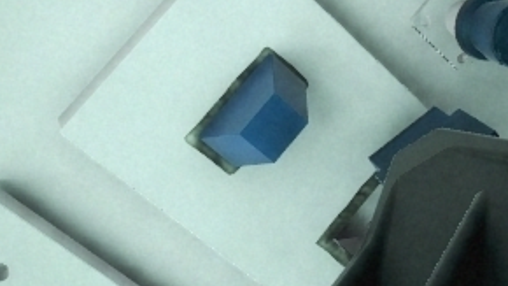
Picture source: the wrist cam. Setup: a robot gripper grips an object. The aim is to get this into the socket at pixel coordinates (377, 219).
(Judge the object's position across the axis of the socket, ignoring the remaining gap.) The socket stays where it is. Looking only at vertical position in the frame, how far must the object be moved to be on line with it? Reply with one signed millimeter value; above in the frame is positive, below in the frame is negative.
-15.6 mm
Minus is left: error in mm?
6.6 mm
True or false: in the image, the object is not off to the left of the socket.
True
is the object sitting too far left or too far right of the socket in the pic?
too far right
